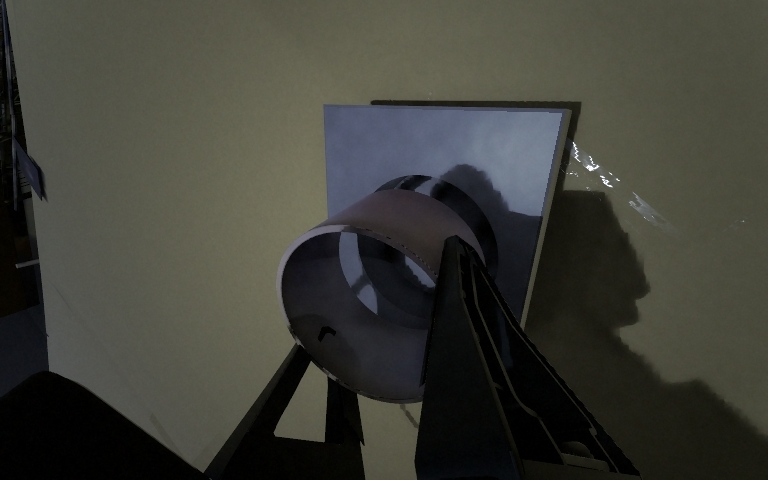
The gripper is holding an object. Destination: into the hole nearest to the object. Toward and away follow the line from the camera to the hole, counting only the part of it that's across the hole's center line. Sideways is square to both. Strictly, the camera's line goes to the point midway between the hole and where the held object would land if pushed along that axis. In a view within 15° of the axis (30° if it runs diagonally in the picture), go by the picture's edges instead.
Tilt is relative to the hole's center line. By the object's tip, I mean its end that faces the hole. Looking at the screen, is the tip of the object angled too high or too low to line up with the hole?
Too high
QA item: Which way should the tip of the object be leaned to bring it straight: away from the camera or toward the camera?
The tip should be leaned 1.6° toward the camera.
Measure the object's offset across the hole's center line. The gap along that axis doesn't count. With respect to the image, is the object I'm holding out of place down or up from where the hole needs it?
down
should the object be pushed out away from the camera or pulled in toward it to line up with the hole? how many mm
pulled in toward the camera, 4.1 mm
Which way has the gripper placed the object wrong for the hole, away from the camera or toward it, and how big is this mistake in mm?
Away from the camera, 4.1 mm.
